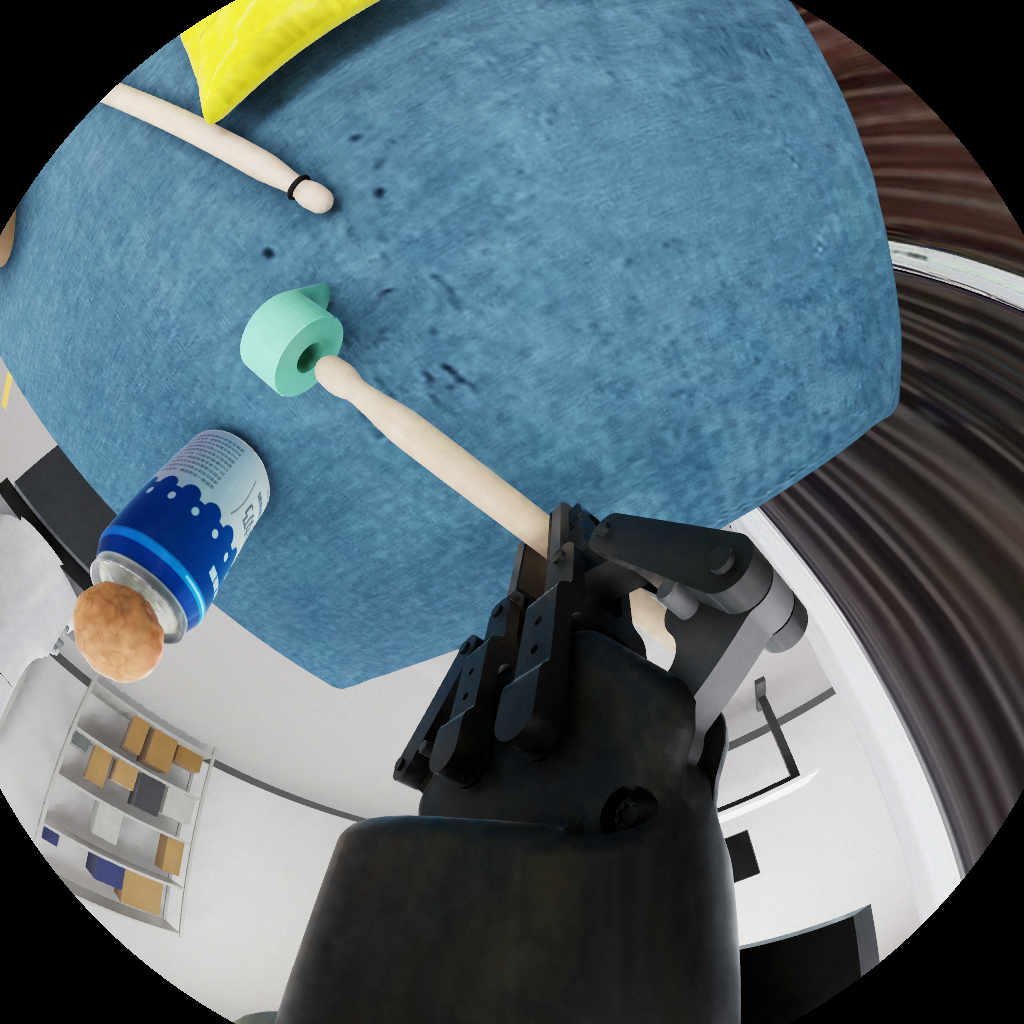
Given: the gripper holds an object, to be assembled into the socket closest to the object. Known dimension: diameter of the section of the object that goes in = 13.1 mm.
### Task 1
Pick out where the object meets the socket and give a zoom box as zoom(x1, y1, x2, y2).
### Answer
zoom(270, 290, 440, 460)
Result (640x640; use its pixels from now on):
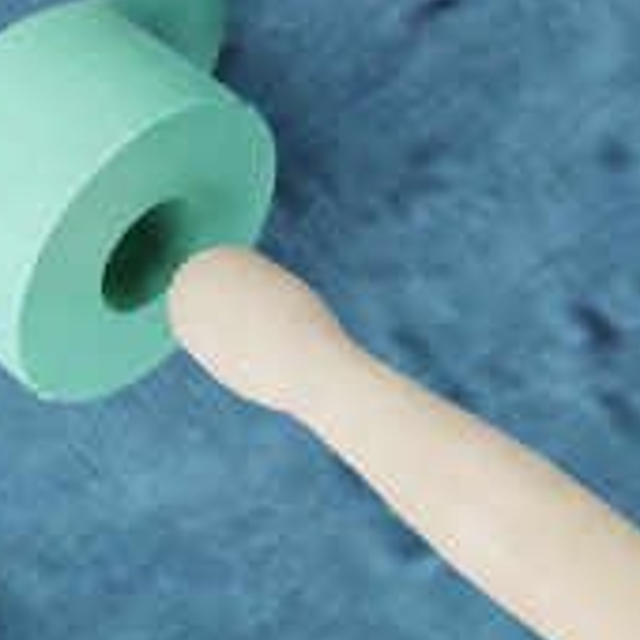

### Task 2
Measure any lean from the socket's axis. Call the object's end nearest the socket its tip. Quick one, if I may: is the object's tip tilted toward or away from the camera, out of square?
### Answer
Toward

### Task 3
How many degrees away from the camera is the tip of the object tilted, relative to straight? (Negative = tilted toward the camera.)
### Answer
-8°

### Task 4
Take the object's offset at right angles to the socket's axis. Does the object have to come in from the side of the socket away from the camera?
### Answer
Yes

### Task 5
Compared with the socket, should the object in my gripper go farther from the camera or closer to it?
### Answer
It should go closer to the camera.
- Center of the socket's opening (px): (151, 255)
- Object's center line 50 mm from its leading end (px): (548, 551)
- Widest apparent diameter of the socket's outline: 137 px
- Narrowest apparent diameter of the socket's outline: 69 px
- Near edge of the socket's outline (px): (123, 233)
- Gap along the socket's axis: 3.7 mm
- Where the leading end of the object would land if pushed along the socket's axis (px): (161, 254)
